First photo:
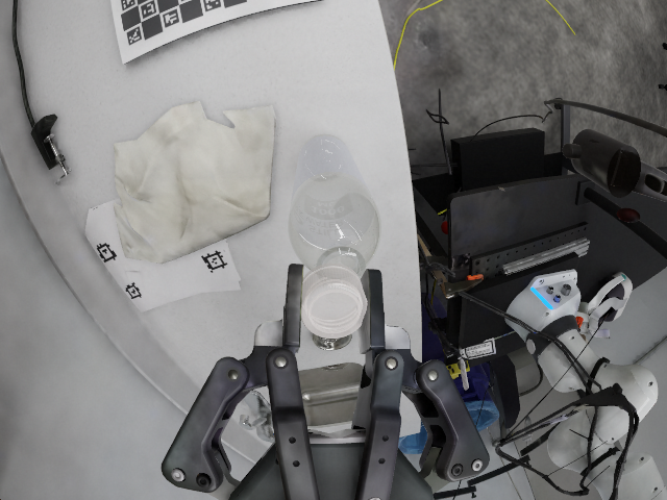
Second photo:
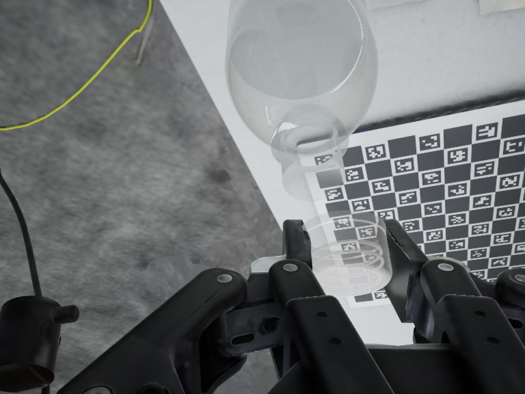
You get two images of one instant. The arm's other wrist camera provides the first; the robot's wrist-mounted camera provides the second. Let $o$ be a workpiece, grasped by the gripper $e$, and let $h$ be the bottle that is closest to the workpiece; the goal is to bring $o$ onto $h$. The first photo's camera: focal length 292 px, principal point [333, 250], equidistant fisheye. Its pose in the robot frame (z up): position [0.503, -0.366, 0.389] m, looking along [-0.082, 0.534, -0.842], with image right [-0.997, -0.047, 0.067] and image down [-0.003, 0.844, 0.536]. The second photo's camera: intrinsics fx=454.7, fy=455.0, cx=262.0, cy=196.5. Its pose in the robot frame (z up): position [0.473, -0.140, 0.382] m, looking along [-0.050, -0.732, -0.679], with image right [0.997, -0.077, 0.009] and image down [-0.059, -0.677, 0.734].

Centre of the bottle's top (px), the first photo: [341, 269]
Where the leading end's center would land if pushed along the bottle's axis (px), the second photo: [331, 166]
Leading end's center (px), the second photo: [341, 231]
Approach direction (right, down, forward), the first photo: [-0.07, -0.54, 0.84]
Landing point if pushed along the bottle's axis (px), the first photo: [327, 253]
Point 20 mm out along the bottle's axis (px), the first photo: [344, 291]

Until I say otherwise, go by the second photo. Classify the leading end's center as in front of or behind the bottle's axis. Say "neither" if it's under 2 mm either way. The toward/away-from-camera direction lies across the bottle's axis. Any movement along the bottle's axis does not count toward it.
Behind
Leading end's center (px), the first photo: [330, 291]
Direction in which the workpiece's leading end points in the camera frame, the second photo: [0.00, -0.85, 0.53]

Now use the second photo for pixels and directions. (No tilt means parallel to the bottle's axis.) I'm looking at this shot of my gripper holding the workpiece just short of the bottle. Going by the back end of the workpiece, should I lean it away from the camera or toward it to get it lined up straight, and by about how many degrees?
Toward the camera, 10°

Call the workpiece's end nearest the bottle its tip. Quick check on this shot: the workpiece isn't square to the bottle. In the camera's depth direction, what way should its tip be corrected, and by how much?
Away from the camera, 10°
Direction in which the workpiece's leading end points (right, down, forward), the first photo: [-0.09, -0.37, 0.92]
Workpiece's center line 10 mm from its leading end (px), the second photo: [344, 257]
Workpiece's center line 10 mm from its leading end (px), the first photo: [332, 302]
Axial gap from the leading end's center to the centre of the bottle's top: 34 mm
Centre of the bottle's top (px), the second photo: [309, 146]
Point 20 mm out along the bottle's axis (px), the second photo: [314, 182]

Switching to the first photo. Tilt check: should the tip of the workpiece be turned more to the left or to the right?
right

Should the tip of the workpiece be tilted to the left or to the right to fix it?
The tip should be tilted to the right.
